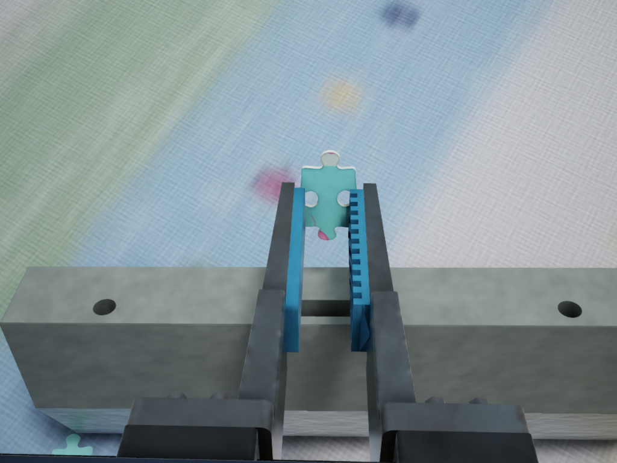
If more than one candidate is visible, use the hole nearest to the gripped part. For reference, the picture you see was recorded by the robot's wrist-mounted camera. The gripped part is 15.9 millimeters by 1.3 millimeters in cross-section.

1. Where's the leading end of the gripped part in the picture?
(327,239)
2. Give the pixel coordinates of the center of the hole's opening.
(334,308)
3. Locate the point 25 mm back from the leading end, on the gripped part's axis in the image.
(328,165)
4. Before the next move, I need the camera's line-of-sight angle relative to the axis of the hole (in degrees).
45 degrees
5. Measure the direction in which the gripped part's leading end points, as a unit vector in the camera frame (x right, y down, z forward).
[0.00, 0.83, 0.56]
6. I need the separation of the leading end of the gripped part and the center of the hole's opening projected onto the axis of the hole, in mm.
18 mm
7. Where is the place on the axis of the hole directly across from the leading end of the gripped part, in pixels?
(334,262)
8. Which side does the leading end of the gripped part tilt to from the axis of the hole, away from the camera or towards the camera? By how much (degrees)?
Towards, 5 degrees
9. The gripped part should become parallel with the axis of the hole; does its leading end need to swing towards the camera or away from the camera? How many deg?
Away, 5 degrees
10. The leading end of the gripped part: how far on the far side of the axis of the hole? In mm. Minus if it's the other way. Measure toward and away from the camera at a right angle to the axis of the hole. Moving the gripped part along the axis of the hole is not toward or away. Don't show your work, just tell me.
11
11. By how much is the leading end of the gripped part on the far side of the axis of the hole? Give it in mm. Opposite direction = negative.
11
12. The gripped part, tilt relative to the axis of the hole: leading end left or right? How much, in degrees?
Left, 1 degree
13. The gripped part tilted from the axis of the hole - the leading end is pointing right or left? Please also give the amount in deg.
Left, 1 degree
